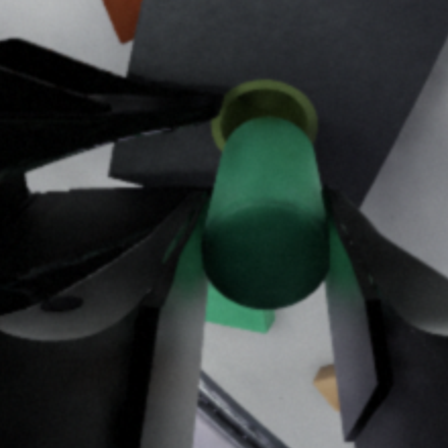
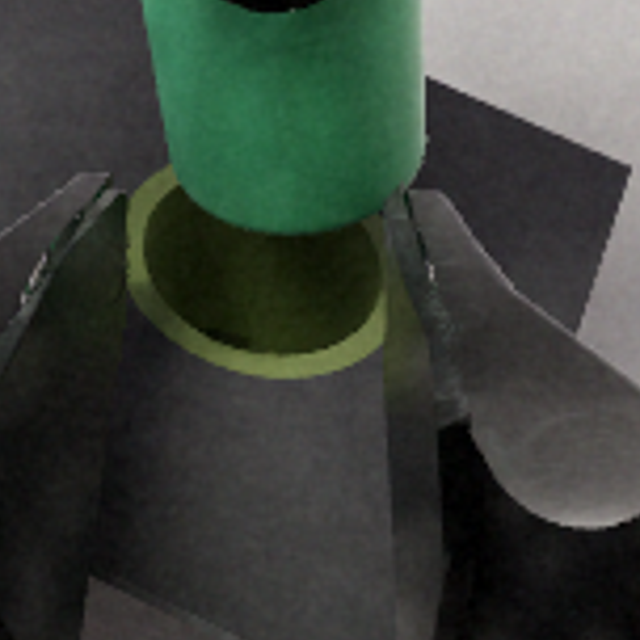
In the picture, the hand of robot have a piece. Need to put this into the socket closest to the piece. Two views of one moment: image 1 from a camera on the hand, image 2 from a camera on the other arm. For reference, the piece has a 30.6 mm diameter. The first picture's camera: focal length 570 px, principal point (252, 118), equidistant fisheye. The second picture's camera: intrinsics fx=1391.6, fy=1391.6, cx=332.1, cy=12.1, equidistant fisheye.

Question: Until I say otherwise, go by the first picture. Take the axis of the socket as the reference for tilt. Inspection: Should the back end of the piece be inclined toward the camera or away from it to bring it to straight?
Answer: The back end should be inclined 16° away from the camera.
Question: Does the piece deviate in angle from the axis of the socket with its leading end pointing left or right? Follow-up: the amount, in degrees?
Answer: 0°
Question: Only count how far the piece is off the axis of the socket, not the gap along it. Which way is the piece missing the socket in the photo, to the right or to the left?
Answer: It's missing it to the right.
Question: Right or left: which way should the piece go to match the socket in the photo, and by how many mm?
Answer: Left, 1.5 mm
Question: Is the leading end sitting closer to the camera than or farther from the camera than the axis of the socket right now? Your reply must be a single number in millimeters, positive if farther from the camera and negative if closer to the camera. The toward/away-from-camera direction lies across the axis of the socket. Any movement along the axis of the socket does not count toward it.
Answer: 0.3
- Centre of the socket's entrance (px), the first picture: (264, 127)
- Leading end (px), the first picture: (268, 160)
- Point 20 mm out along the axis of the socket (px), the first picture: (263, 162)
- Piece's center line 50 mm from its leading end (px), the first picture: (266, 233)
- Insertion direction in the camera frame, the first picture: [0.04, -0.55, 0.84]
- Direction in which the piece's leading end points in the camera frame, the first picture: [0.03, -0.29, 0.96]
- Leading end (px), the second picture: (298, 149)
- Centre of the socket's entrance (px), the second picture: (264, 257)
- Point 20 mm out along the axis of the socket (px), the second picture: (296, 151)
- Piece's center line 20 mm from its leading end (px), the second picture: (285, 19)
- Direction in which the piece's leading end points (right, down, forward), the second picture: [0.06, 0.79, 0.62]
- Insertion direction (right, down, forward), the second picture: [-0.23, 0.75, 0.62]
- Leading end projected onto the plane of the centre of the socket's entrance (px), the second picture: (267, 249)
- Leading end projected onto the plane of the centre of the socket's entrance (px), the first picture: (268, 128)
